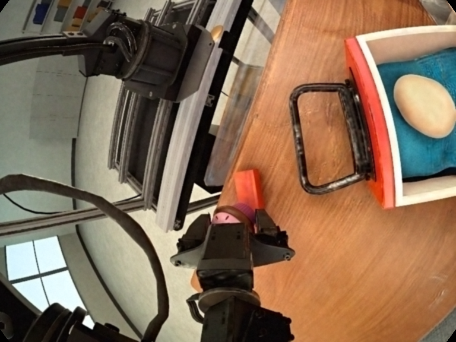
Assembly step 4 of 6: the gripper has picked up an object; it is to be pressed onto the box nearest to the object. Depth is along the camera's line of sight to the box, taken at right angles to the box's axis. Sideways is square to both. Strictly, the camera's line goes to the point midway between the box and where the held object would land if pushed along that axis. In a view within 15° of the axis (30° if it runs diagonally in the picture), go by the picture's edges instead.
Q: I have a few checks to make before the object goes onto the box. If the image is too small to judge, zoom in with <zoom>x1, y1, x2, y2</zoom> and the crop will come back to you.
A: <zoom>170, 140, 300, 270</zoom>
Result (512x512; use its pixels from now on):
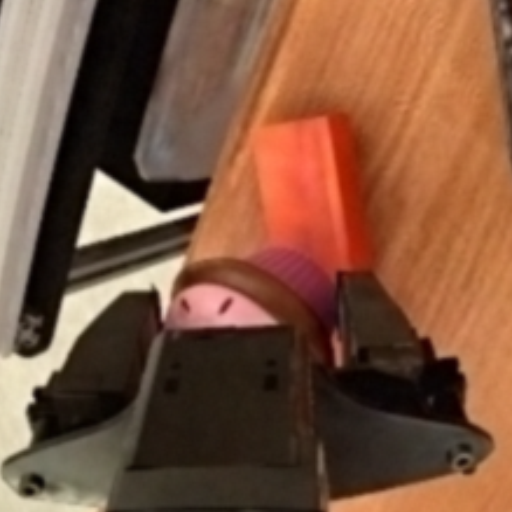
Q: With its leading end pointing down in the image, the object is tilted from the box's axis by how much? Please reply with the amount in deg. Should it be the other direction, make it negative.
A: -16
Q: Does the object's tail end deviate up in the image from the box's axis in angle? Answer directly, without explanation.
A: no
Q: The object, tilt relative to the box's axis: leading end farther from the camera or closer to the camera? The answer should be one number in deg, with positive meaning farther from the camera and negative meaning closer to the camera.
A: -13
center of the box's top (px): (311, 271)
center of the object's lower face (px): (295, 288)
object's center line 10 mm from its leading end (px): (278, 307)
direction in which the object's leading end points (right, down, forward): [0.55, -0.41, 0.72]
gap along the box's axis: 10.7 mm
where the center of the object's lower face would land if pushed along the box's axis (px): (313, 278)
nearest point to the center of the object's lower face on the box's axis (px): (294, 280)
